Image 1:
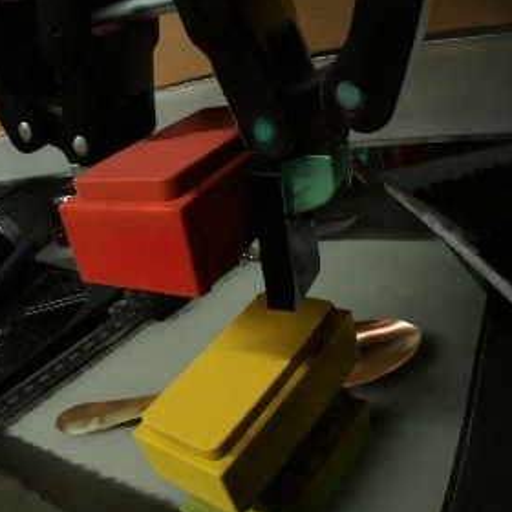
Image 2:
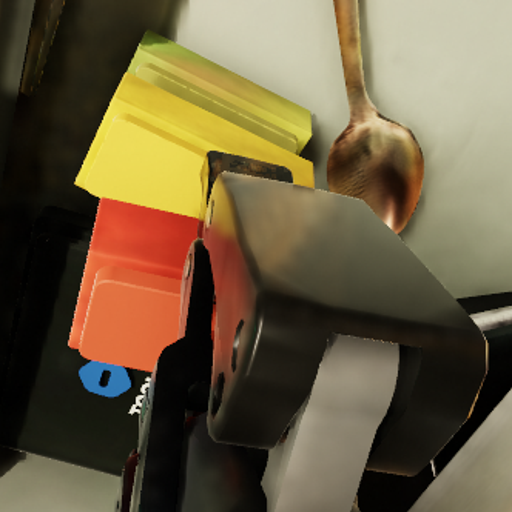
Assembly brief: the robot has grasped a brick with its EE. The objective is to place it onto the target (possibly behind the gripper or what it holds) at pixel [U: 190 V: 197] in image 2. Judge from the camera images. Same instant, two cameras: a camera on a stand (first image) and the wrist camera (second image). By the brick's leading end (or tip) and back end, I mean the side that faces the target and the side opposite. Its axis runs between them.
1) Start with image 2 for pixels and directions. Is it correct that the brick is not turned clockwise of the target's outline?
Yes
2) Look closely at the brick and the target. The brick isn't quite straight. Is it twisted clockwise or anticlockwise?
anticlockwise
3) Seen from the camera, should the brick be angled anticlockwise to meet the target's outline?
No
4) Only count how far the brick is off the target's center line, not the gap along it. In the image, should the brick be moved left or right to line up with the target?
Left
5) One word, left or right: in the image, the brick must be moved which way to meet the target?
left
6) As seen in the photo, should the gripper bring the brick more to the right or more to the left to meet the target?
It should bring it more to the left.
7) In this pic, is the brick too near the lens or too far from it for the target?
Too near
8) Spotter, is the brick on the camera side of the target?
Yes
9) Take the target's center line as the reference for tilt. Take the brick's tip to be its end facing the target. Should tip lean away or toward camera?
away
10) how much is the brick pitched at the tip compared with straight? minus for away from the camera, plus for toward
+6°
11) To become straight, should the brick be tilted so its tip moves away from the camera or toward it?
It should be tilted so its tip moves away from the camera.
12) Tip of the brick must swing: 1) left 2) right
2
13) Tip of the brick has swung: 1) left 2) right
1
